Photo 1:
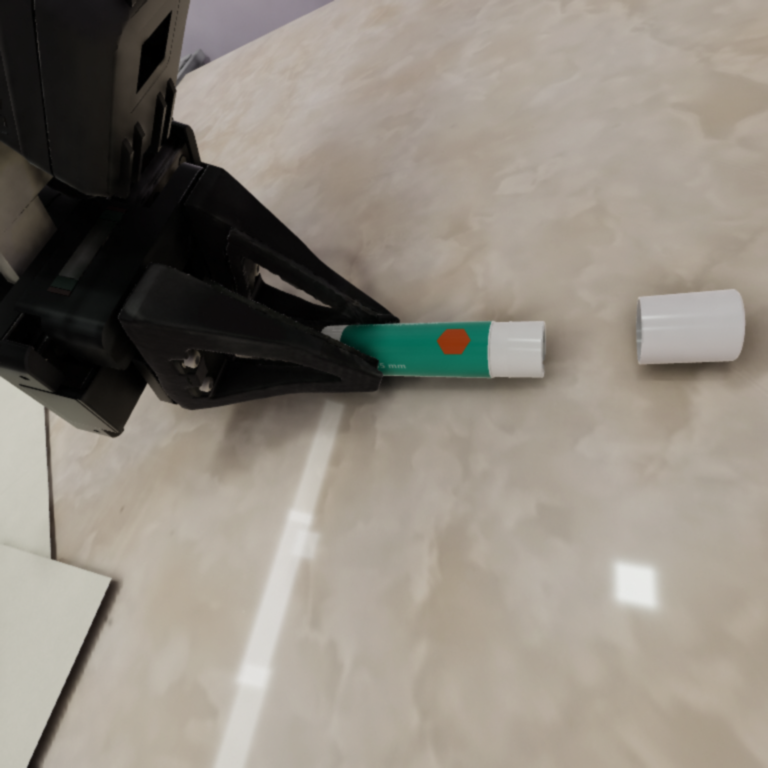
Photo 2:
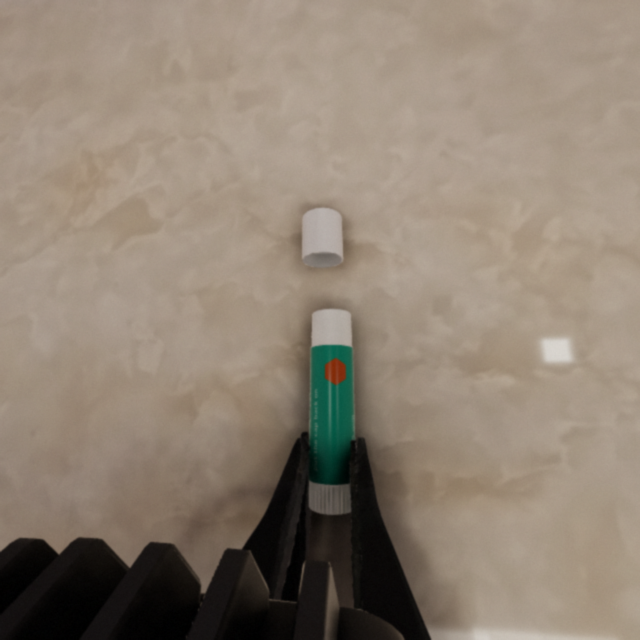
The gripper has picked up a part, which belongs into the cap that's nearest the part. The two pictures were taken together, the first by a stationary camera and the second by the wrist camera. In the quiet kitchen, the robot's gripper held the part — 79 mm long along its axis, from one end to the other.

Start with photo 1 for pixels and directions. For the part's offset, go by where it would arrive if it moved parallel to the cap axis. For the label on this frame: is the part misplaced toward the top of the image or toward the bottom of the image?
Bottom

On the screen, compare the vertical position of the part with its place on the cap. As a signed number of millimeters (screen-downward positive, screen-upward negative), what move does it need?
-4.1 mm

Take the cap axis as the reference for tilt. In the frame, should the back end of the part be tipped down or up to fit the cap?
down

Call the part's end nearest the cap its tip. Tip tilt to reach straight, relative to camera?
3° toward the camera.
